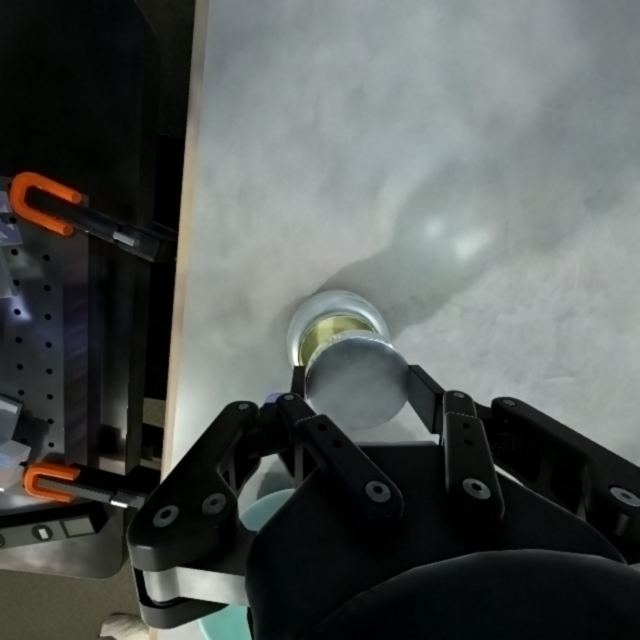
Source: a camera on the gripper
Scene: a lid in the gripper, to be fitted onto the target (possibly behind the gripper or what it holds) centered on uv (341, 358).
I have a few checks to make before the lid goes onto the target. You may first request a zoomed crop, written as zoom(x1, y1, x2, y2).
zoom(270, 280, 450, 460)
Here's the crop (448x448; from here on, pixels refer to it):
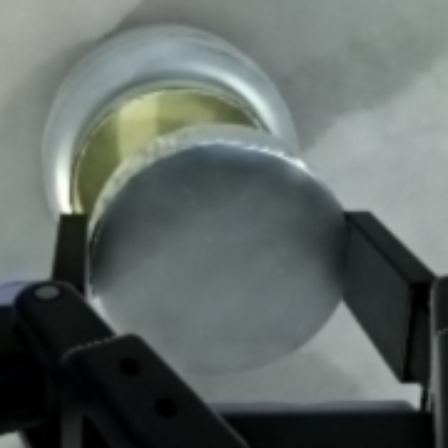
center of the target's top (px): [179, 194]
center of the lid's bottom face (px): [213, 240]
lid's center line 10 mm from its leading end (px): [219, 260]
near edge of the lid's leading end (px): [177, 129]
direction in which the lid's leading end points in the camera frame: [-0.02, -0.30, 0.95]
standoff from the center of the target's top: 9.7 mm
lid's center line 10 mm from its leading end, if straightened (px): [219, 257]
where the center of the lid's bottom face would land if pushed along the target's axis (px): [208, 225]

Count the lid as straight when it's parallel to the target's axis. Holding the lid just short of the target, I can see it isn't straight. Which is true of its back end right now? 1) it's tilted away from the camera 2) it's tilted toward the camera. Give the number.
1

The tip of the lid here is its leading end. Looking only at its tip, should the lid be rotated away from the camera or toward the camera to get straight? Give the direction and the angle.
Away from the camera, 5°

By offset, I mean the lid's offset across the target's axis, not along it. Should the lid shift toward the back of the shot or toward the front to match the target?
Toward the front

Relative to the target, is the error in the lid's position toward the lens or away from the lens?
Away from the lens
